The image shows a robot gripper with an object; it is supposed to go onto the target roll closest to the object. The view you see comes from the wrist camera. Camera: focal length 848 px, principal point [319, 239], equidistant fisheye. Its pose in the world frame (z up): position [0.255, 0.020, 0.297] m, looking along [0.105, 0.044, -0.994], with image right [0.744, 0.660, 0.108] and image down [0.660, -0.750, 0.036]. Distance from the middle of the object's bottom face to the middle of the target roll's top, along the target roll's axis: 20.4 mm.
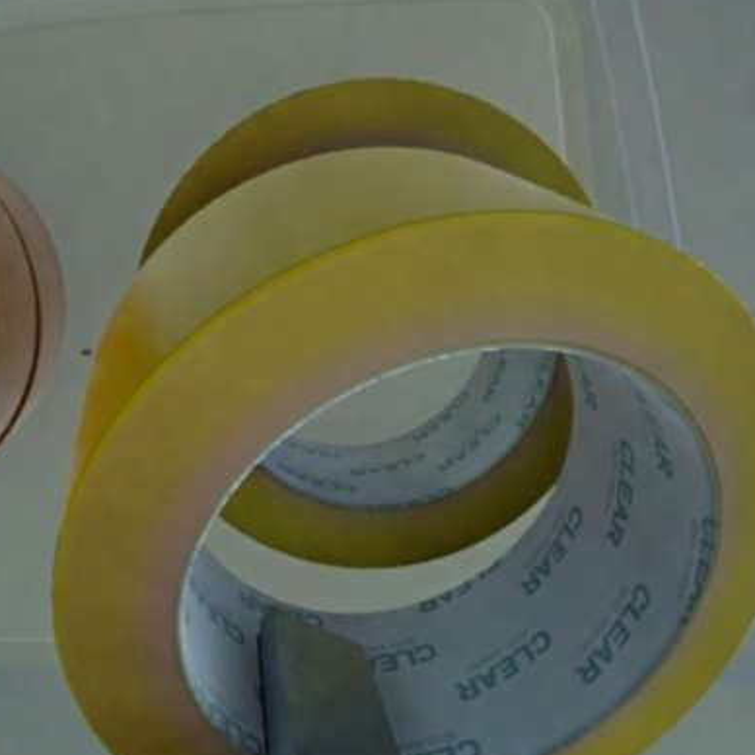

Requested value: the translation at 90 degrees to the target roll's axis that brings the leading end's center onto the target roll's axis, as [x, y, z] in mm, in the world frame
[-7.6, 17.7, 0.0]
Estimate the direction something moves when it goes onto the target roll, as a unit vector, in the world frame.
[0.00, 0.00, -1.00]
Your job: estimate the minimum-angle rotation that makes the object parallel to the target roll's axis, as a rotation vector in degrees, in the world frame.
[-6, -10, 0]
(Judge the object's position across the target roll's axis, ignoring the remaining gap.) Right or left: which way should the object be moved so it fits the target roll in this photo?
right
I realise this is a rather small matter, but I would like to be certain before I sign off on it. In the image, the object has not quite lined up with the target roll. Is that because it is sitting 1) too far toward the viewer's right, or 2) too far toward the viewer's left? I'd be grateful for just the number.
2
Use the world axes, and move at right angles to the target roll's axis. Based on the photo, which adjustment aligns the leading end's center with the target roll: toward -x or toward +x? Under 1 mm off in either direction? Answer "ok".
-x
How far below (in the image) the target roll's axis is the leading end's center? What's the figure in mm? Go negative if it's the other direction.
18.3
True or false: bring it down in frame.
False
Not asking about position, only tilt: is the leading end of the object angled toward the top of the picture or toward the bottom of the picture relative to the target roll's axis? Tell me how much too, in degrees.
up, 11°
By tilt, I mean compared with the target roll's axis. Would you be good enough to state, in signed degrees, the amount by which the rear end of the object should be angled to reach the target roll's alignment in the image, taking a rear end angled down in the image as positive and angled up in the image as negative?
-11°
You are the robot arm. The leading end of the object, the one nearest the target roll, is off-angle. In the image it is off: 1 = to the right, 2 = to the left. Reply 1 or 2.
2
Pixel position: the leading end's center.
[376, 435]
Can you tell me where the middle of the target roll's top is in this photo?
[388, 333]
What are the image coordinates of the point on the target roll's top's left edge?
[128, 336]
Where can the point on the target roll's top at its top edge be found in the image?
[388, 75]
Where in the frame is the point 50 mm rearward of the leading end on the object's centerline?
[450, 573]
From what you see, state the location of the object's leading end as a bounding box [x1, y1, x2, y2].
[84, 147, 631, 653]
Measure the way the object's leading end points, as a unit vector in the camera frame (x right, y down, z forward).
[-0.17, -0.23, 0.96]
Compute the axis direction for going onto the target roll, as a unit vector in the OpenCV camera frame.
[-0.11, -0.04, 0.99]
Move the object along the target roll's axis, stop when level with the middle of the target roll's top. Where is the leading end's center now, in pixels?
[361, 412]
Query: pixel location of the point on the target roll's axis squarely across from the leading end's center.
[406, 348]
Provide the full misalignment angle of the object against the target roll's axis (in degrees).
12°
